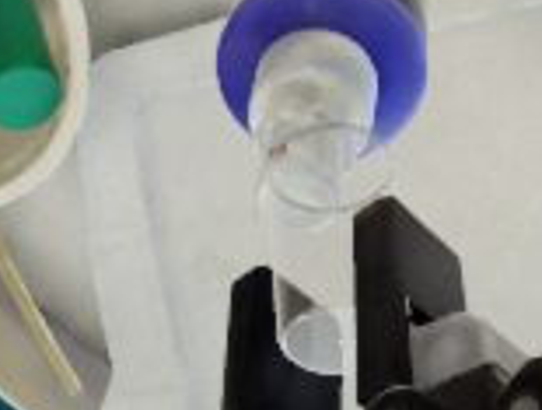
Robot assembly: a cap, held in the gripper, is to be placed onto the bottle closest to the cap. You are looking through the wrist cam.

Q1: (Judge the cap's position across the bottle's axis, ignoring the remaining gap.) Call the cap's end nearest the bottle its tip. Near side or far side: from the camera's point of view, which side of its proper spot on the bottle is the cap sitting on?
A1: Near side
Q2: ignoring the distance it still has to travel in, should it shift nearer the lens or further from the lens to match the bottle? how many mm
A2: further from the lens, 11.9 mm
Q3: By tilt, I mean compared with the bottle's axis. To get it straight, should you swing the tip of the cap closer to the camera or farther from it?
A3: farther
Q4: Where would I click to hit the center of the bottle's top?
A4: [295, 202]
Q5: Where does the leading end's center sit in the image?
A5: [330, 169]
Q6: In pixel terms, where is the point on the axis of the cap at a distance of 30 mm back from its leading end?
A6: [343, 306]
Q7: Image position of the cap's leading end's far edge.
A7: [320, 211]
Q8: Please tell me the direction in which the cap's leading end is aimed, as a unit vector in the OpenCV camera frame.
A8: [-0.14, -0.66, 0.74]
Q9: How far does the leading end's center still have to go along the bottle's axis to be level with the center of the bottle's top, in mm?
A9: 4.5 mm
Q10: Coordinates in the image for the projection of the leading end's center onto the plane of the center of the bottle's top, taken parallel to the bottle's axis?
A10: [332, 155]
